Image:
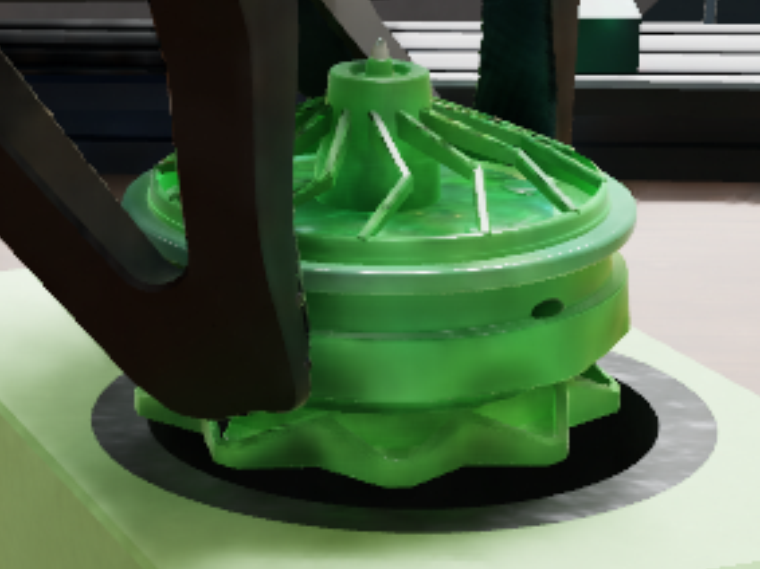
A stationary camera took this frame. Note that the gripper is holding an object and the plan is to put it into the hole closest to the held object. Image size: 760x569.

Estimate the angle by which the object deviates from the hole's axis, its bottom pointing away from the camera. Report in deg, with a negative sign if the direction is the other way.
1.1
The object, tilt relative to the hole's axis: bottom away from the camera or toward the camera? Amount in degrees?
away, 1.1°
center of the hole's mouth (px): [400, 413]
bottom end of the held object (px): [373, 397]
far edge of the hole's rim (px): [400, 335]
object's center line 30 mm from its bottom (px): [378, 113]
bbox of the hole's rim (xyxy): [148, 335, 659, 508]
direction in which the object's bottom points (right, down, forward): [0.01, 0.96, 0.30]
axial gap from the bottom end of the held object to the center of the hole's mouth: 2.1 mm
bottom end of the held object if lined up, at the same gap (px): [400, 394]
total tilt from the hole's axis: 1.1°
